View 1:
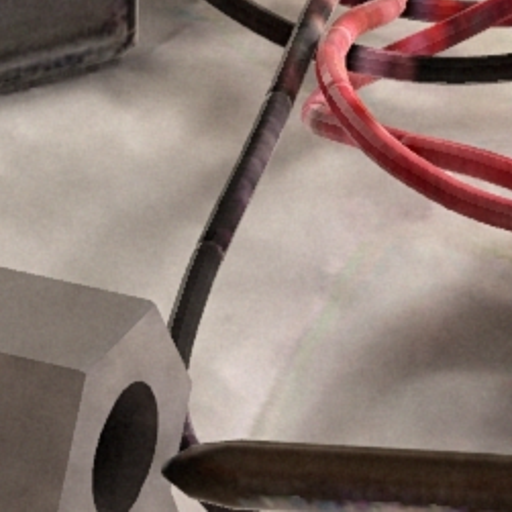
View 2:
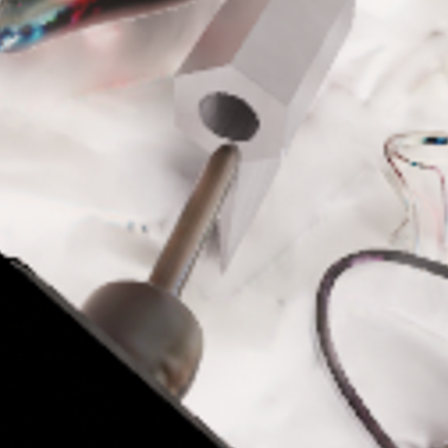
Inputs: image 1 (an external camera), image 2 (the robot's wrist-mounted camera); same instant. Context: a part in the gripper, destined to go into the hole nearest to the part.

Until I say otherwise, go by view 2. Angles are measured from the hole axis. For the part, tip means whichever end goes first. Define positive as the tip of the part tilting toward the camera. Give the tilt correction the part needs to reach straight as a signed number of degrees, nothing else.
9
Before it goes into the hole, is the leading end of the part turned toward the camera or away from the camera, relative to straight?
away
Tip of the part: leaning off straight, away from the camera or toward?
Away
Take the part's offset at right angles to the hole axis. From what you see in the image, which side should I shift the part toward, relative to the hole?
The left
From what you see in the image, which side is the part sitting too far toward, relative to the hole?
The right
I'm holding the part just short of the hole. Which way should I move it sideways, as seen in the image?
Left.
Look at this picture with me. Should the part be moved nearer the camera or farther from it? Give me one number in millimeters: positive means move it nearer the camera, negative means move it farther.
+4.3 mm
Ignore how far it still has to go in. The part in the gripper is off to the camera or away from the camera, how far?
Away from the camera, 4.3 mm.
